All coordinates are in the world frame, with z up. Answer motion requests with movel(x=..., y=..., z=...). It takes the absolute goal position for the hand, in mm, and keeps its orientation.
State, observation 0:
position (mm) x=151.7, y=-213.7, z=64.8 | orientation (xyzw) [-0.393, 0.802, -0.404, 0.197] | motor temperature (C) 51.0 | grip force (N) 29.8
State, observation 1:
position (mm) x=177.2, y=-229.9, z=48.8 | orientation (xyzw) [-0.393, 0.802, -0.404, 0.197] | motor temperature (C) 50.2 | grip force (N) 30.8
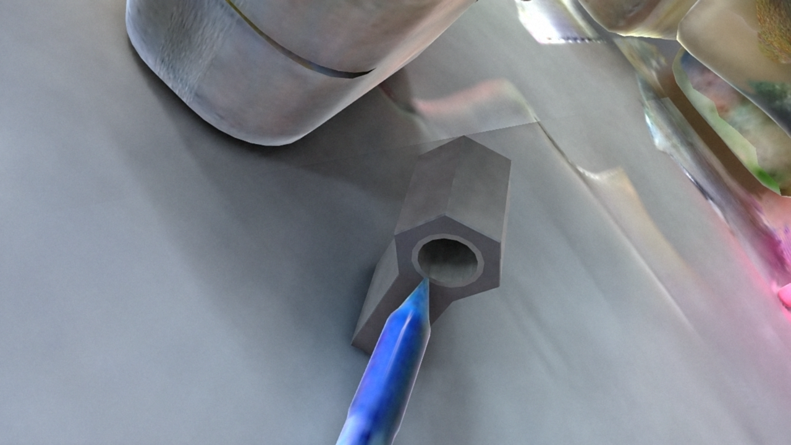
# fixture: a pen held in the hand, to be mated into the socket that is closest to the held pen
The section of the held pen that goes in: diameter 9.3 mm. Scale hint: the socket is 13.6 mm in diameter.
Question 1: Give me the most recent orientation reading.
[-0.393, 0.802, -0.404, 0.197]
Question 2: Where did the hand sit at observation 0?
x=151.7, y=-213.7, z=64.8
